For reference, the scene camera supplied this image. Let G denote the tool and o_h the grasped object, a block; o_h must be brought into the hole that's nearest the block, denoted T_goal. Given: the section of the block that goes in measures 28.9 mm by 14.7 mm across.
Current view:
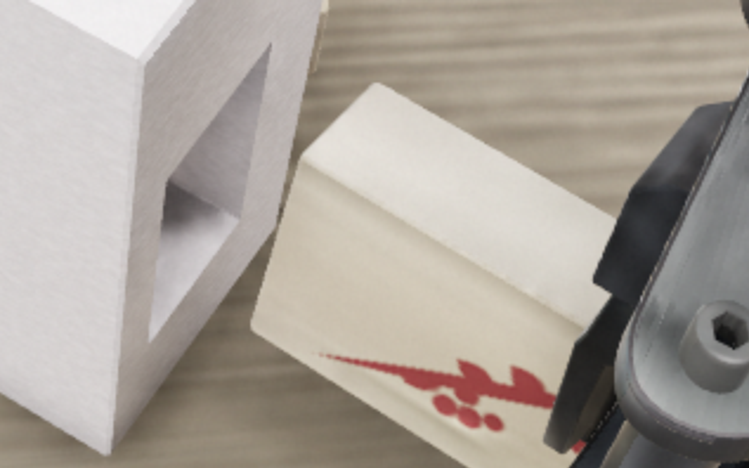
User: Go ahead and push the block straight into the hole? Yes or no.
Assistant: No. Swing the block's rear end 2° toward the top of the picture and 3° to the far side, pivoting on its leading end. Roll it 11° counterclockwise, as seen from its rear end. Shift the block 4.6 mm toward the bottom of the picture and 6.4 mm to the near side. Then push it straight in.
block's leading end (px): (308, 208)
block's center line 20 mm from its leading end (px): (464, 303)
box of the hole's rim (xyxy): [147, 40, 272, 346]
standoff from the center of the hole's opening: 8.9 mm
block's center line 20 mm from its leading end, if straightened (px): (469, 298)
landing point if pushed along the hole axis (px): (238, 170)
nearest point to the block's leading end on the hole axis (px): (277, 241)
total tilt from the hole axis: 4°
